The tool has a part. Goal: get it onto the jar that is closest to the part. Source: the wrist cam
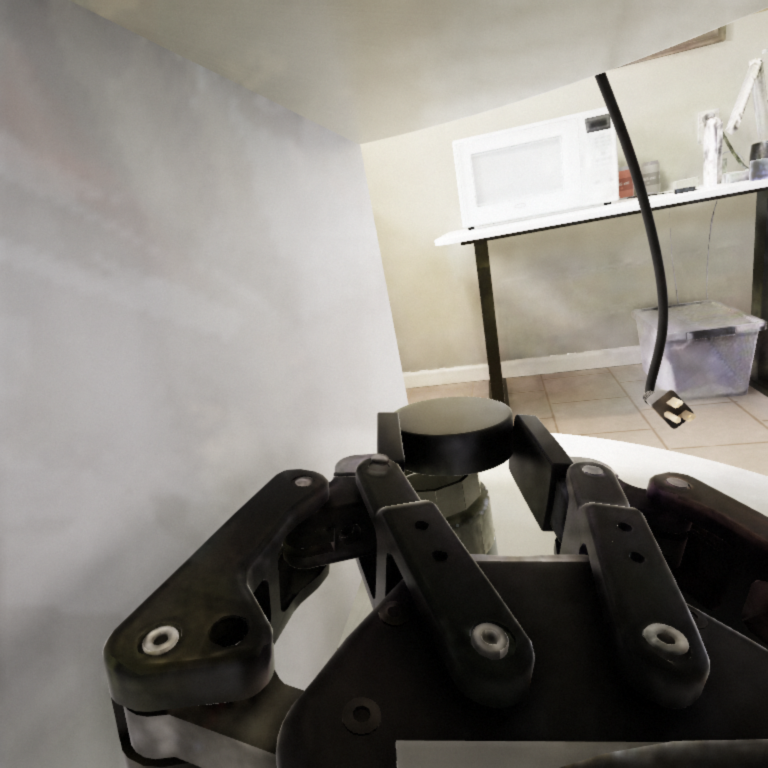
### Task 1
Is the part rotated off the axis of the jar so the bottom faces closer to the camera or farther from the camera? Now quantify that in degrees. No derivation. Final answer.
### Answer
closer, 3°
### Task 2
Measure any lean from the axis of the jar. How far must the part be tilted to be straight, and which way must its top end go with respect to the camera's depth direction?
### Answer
3 degrees, top end toward the camera
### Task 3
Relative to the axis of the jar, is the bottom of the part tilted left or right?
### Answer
left
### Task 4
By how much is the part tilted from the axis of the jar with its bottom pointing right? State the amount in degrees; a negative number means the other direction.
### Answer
-3
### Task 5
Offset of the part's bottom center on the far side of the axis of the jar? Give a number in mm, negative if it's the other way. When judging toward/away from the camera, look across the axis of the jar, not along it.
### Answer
-0.8
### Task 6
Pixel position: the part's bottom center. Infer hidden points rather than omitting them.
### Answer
[451, 450]
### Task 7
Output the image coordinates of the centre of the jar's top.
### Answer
[425, 465]
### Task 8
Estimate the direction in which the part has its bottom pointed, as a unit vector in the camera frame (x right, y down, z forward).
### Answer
[0.12, 0.96, 0.24]
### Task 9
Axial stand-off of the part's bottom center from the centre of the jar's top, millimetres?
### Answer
4.5 mm
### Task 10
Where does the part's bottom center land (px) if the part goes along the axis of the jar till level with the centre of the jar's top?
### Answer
[453, 461]
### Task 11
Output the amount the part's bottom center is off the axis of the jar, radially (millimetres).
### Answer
10.3 mm
